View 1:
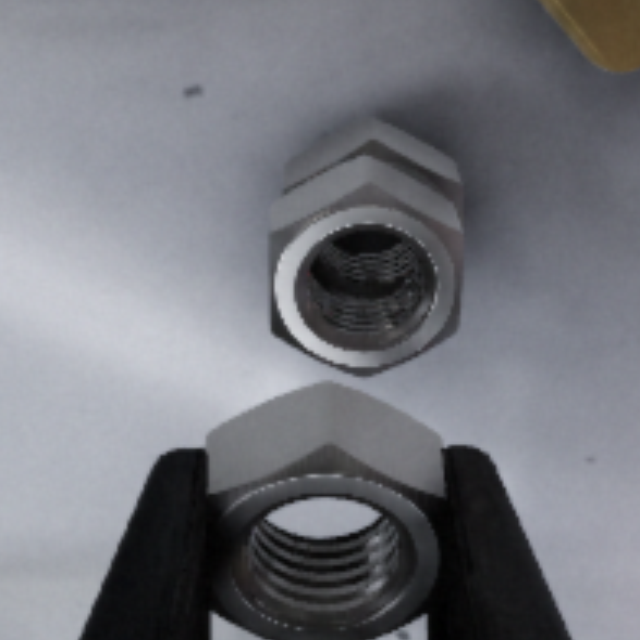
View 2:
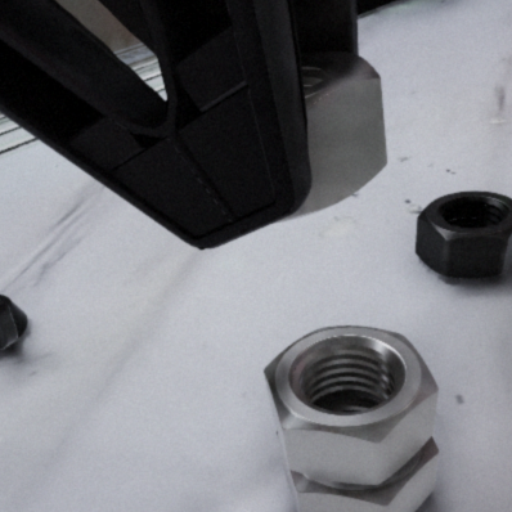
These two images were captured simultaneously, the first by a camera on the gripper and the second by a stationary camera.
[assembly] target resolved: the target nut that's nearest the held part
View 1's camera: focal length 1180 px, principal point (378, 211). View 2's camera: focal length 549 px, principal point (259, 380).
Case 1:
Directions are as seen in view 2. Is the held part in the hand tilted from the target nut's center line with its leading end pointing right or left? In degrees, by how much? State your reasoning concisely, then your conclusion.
Leading end at (284, 183)
10 mm back along its center line: (267, 101)
If it were straight, that would be at (274, 101)
The difference has a component of 7.9 px left
At about 8.57 px/mm, that's 7.9 / 8.57 = 0.9 mm
Its back end leans asin(0.9 / 10) = 5° that way, so its leading end points right
Final answer: Right, 5°
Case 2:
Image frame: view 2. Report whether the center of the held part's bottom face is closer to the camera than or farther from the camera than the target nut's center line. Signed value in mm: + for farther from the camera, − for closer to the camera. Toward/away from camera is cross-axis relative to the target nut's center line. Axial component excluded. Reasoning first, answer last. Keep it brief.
View 2: leading end at (284, 183), target nut at (347, 371)
View 1: leading end at (322, 477), target nut at (365, 288)
Let g be the gap along the axis, d the offset away from view 2's camera, and s the offset to the right in view 2
s ≈ -6.6 mm
In view 2 it looks 24.5 mm out along the axis: 0.74 g + 0.68 d + 0.04 s = 24.5
In view 1 it looks -6.5 mm across the axis (right is positive): -0.99 d - 0.16 s = -6.5
Solving: g = 26.5 mm, d = 7.6 mm
Final answer: 7.6
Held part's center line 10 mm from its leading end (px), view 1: (323, 548)
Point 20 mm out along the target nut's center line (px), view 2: (342, 253)
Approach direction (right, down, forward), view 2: [0.14, 0.72, 0.68]
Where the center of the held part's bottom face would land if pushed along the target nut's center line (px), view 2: (302, 342)
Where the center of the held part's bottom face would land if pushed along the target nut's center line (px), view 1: (319, 350)
